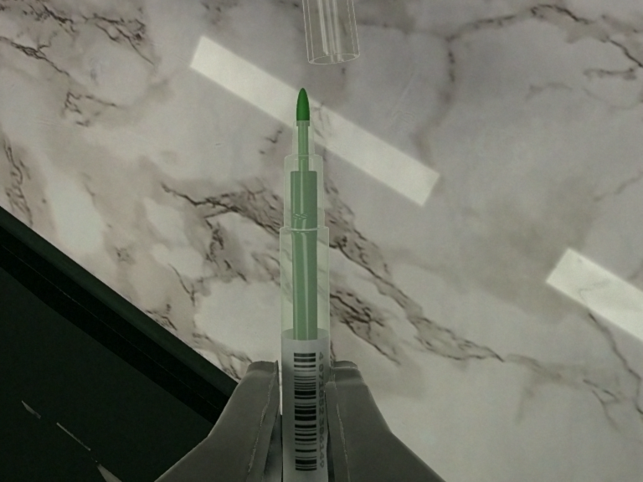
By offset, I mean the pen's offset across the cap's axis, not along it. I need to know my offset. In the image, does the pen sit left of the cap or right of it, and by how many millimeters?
Left of it, 6.8 mm
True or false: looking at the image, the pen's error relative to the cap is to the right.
False
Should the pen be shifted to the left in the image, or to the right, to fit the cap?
It should be shifted to the right.
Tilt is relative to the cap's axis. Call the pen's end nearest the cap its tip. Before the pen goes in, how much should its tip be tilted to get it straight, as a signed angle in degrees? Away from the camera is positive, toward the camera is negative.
+3.8°
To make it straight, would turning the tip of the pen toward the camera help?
No
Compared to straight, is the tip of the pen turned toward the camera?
Yes
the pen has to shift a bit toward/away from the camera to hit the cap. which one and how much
away, 9.1 mm
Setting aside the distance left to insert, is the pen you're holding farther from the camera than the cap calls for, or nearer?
Nearer
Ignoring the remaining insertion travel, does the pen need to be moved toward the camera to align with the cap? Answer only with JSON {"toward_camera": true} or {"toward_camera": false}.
{"toward_camera": false}
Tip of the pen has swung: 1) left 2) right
2
